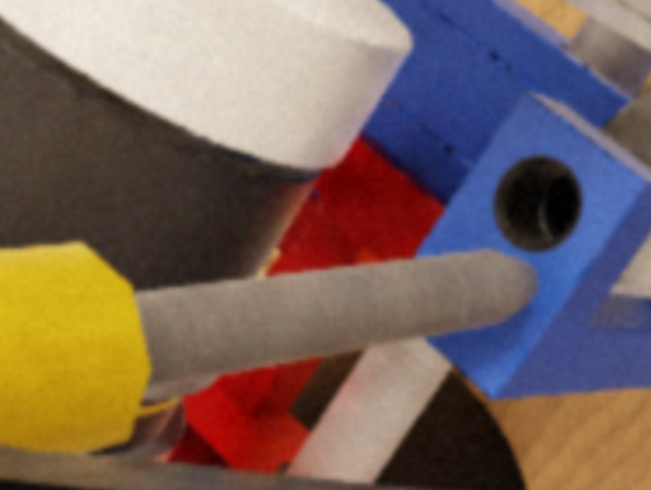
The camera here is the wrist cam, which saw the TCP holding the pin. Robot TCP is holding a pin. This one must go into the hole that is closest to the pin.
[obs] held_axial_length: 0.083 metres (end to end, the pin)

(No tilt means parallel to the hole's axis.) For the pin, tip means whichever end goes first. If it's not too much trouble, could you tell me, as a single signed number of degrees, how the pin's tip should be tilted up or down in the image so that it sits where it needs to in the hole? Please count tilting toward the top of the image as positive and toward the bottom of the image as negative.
-8°
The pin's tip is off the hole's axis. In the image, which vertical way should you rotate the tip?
Down
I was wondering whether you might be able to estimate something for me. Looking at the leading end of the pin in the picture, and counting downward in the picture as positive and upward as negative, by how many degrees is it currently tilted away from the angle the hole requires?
-8°
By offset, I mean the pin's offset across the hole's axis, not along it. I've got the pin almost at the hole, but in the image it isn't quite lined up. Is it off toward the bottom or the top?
bottom
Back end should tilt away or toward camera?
toward
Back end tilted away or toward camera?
away
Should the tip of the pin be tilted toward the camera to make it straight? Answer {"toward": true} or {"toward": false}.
{"toward": false}
